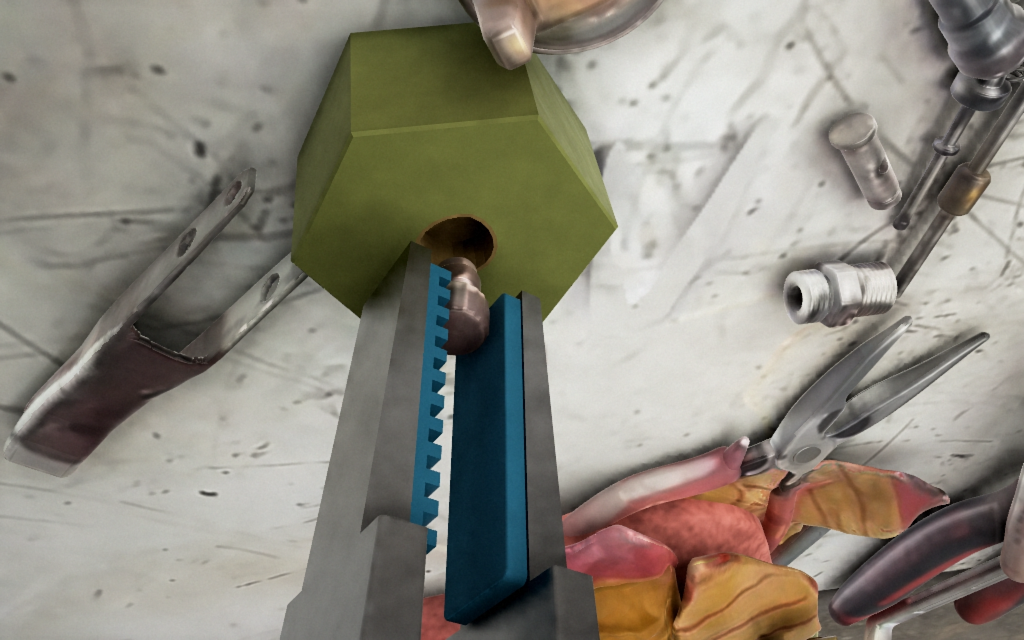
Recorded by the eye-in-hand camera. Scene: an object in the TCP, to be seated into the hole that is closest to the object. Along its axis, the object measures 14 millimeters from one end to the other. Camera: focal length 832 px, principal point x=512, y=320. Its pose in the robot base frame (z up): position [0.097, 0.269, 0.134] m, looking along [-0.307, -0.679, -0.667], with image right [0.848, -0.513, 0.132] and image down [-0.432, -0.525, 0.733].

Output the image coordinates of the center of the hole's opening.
x=457, y=246
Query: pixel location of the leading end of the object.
x=456, y=271
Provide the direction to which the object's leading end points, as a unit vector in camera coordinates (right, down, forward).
[-0.01, -0.74, 0.67]
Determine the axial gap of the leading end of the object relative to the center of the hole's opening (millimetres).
4.4
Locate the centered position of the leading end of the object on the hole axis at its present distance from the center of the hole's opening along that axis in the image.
x=459, y=263
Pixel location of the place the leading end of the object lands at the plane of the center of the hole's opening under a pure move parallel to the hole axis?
x=454, y=253
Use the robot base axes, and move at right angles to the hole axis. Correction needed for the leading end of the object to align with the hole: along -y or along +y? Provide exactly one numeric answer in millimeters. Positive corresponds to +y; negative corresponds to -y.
1.2
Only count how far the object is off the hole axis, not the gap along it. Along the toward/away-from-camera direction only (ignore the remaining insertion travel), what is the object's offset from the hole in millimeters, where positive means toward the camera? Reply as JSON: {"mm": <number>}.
{"mm": -1.7}
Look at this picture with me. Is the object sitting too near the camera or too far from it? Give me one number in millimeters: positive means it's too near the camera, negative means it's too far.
-1.7 mm
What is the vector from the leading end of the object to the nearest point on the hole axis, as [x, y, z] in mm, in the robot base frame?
[1.4, 1.2, 0.0]
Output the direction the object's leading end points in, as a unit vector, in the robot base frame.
[0.11, -0.06, -0.99]
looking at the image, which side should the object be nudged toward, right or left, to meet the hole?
right
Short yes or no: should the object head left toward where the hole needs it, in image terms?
No
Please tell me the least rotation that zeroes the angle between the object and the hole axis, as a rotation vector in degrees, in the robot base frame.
[3, 6, 0]
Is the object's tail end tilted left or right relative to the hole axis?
left
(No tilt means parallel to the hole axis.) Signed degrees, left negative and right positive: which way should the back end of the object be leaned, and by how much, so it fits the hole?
+7°
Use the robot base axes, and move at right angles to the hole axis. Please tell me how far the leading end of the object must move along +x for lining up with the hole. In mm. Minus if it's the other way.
1.4
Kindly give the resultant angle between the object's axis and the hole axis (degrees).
7
